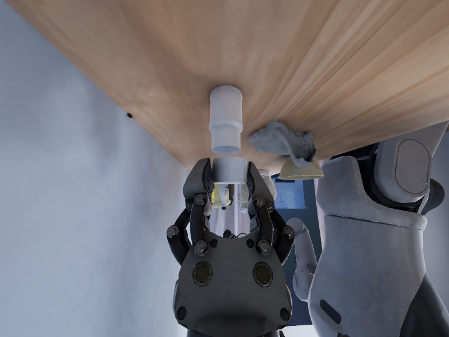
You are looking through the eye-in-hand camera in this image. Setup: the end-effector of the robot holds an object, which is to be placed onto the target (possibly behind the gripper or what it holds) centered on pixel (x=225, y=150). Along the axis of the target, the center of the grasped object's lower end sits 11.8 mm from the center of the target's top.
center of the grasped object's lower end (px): (229, 160)
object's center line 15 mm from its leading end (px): (229, 174)
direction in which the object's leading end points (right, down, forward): [0.02, -0.99, 0.16]
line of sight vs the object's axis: 78°
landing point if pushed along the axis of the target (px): (229, 150)

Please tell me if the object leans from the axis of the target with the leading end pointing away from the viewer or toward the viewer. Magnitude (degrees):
toward, 1°

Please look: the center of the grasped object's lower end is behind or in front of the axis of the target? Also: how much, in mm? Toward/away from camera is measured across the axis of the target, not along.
Hard to tell from this view: somewhere between 8.0 mm in front and 7.0 mm behind. I'd look again from closer, or from another side.
